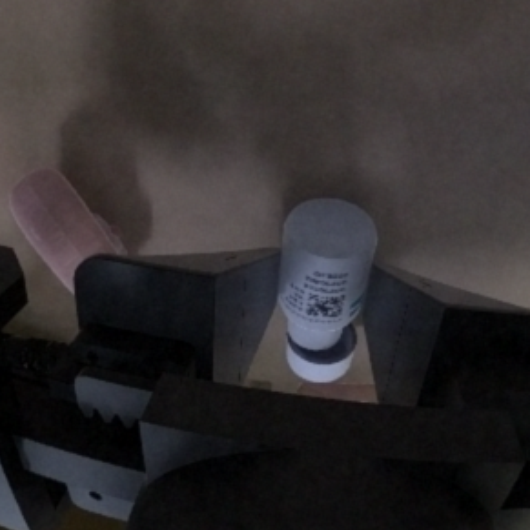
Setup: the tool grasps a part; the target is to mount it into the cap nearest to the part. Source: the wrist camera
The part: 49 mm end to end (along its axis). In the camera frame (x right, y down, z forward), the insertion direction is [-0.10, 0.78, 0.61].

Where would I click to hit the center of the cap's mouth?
[322, 335]
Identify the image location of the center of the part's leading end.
[314, 327]
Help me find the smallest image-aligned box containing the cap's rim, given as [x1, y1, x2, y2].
[291, 312, 352, 360]
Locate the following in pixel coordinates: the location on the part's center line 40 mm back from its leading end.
[328, 246]
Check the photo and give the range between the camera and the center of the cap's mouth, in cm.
17.8 cm
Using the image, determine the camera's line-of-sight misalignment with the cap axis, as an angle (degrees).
38 deg
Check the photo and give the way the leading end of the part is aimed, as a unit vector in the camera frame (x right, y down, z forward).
[-0.12, 0.77, 0.63]
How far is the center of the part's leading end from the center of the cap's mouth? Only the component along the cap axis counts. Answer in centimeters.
0.10 cm
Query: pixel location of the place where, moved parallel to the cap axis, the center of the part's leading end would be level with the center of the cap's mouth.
[314, 329]
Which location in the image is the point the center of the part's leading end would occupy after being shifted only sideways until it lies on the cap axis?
[322, 333]
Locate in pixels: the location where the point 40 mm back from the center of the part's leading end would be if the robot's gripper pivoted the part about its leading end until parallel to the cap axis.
[325, 243]
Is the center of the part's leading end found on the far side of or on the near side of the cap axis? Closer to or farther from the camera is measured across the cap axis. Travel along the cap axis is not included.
Far side
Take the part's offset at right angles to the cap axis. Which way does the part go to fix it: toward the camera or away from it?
Toward the camera, 2.2 mm.
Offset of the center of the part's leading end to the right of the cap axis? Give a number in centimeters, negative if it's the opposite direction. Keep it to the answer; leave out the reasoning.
-0.30
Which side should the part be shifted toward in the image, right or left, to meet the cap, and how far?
Right, 3.0 mm
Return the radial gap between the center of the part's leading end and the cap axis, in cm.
0.37 cm
